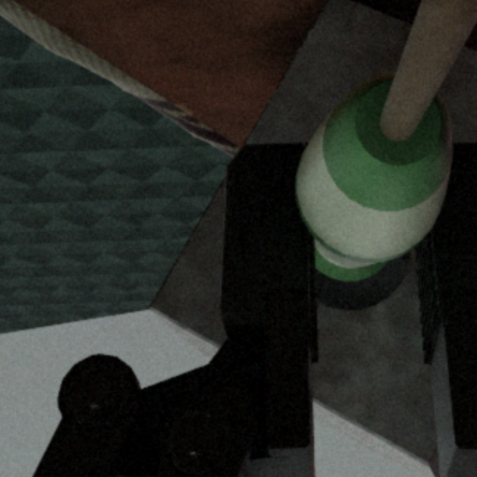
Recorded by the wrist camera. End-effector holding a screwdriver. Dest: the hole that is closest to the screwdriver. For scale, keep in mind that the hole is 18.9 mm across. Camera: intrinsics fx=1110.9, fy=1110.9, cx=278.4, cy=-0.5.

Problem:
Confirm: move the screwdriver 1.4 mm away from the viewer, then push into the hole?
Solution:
No. That move goes the wrong way. Tilt the screwdriver's tail end 3.0° to the left and 14.8° away from the viewer, pivoting on its leading end. Shift the screwdriver 1.4 mm toward the viewer. Then slide it straight in.
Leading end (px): (348, 231)
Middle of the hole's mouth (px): (350, 249)
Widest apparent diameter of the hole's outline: 121 px
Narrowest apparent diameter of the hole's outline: 118 px
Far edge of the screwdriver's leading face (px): (330, 187)
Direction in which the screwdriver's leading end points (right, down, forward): [0.03, 0.27, 0.96]
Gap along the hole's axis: 4.3 mm
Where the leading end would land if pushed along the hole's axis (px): (351, 239)
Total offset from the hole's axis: 1.5 mm
